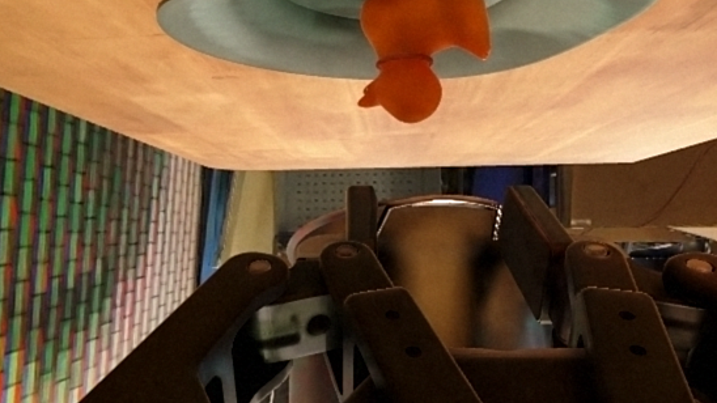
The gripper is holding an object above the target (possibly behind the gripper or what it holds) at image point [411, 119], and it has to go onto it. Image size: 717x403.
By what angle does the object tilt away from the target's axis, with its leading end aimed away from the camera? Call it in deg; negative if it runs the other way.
+22
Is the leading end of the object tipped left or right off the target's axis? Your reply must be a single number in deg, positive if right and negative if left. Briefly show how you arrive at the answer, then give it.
Leading end at [414, 251]
10 mm back along its center line: [416, 277]
If it were straight, that would be at [415, 278]
The difference has a component of 1.1 px right
At about 2.73 px/mm, that's 1.1 / 2.73 = 0.4 mm
Its rear end leans asin(0.4 / 10) = 2° that way, so its leading end points left
So: -2
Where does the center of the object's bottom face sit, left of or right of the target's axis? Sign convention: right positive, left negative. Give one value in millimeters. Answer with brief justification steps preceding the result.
Leading end at [414, 251], target at [411, 119]
Gap along the axis ≈ 49.6 mm
Pushed straight on, it lands at [411, 120]
Its miss has a component of 0.4 px right
Scale that way ≈ 2.66 px/mm
Offset = 0.4 / 2.66 = 0.2 mm
So: +0.2
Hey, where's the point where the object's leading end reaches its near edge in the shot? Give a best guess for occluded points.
[410, 194]
